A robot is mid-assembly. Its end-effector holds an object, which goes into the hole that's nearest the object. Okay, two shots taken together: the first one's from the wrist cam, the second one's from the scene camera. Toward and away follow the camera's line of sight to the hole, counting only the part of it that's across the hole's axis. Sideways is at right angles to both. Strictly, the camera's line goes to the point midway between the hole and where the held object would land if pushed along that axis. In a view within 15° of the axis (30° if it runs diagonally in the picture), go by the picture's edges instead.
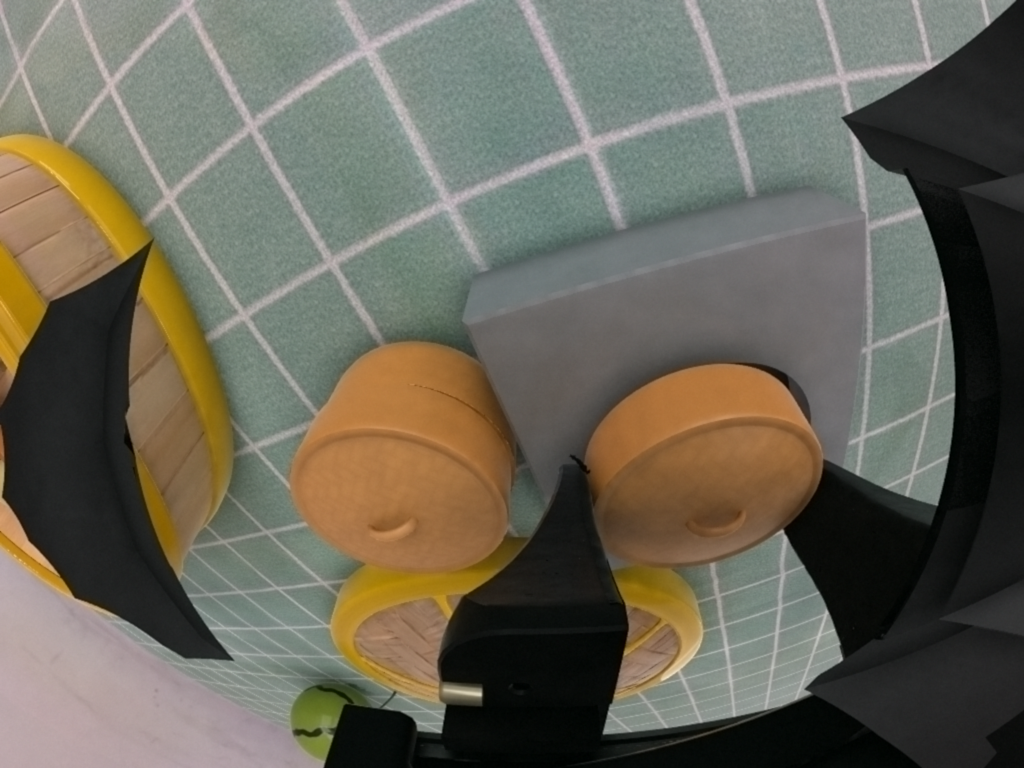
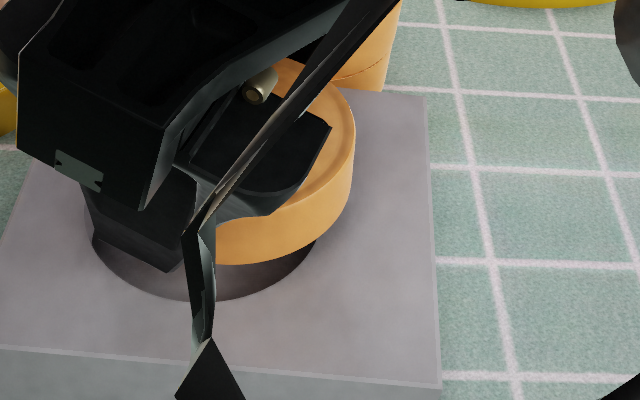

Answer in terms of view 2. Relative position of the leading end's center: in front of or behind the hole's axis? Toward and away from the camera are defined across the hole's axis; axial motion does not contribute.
behind
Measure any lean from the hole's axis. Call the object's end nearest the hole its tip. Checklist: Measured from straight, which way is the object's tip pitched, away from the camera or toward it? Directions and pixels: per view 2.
The tip is pitched 2° toward the camera.
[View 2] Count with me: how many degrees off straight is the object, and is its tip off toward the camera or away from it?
2 degrees, toward the camera.
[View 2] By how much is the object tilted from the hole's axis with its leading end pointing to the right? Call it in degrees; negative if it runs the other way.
3
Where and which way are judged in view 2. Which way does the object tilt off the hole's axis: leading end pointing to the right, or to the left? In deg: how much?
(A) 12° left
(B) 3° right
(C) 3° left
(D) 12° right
B
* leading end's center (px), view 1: [695, 455]
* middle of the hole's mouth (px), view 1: [716, 454]
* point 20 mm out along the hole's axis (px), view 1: [737, 506]
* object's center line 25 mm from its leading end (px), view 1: [719, 531]
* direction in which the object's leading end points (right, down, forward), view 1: [0.02, -0.62, 0.78]
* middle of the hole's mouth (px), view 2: [205, 203]
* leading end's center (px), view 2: [236, 173]
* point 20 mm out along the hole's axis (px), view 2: [204, 151]
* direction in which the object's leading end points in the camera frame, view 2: [-0.03, 0.67, 0.74]
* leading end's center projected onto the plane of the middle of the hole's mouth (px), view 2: [236, 186]
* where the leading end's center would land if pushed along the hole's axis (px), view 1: [690, 442]
